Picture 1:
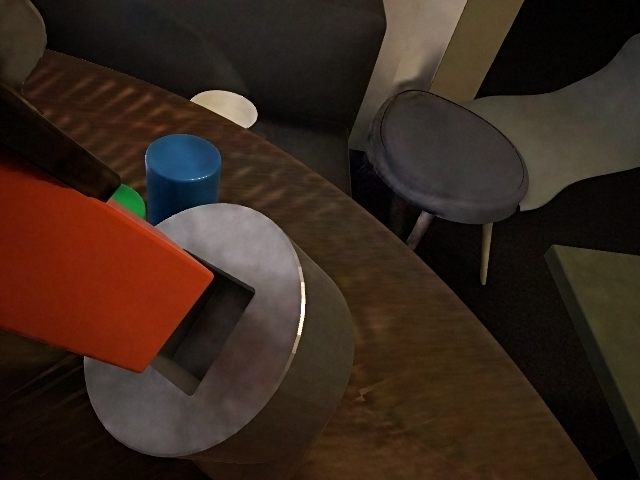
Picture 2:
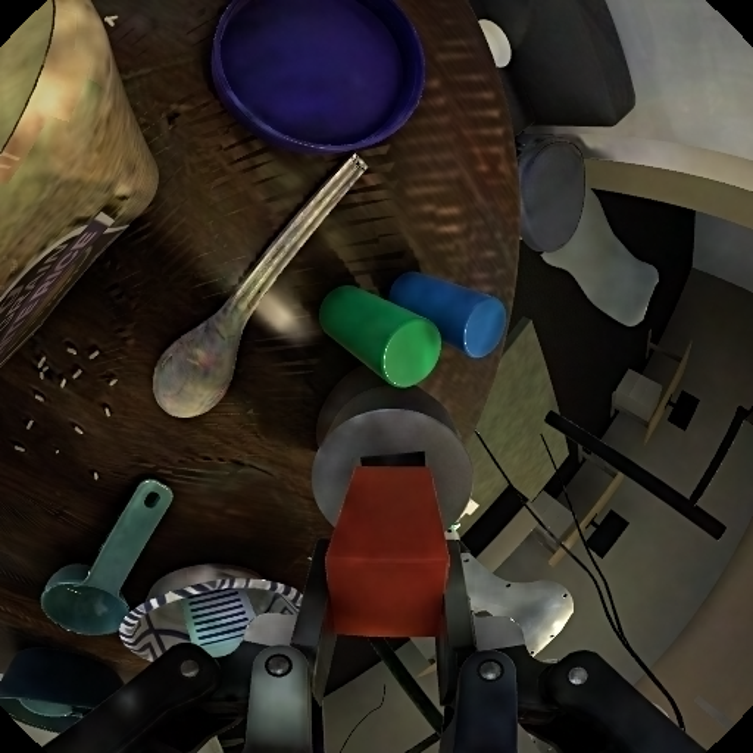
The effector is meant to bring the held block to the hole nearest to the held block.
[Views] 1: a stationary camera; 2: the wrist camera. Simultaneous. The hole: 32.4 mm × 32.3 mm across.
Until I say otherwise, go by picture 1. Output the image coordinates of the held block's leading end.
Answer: (151, 297)
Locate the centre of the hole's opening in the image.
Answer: (185, 316)
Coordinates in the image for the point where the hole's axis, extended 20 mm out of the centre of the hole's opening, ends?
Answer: (137, 293)
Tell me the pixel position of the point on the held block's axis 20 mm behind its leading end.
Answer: (90, 266)
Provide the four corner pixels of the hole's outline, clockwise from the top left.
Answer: (181, 247), (257, 290), (191, 398), (119, 340)
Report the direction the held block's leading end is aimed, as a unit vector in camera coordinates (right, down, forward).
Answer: [0.43, 0.44, 0.78]
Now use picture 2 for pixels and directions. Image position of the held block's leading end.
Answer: (392, 499)
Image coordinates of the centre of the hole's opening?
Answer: (392, 487)
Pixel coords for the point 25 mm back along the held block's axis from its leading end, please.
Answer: (390, 532)
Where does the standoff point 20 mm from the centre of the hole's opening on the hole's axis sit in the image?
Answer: (391, 513)
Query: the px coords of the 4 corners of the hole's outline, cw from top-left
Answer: (350, 457), (426, 450), (431, 513), (360, 519)
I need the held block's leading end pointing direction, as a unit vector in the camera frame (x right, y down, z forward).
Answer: [0.07, -0.13, 0.99]
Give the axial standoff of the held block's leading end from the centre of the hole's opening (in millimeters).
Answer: 13
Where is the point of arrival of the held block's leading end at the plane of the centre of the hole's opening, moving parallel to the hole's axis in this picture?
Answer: (392, 483)
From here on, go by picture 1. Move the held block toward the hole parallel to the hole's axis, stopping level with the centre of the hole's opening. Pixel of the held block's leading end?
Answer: (181, 312)
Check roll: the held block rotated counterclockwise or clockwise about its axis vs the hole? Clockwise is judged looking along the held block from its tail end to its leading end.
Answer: clockwise
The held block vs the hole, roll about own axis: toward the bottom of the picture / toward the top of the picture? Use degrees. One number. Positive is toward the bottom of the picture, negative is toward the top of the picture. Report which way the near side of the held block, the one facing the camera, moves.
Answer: 6
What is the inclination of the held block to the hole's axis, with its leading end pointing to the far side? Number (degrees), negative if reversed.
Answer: -5
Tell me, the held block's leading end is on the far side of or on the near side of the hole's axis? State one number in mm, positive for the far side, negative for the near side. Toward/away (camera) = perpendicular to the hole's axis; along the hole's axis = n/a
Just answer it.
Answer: 2
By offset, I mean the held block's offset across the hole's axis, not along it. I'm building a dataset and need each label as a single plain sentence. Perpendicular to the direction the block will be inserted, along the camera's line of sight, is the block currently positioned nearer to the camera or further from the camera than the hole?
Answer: It is positioned further from the camera.
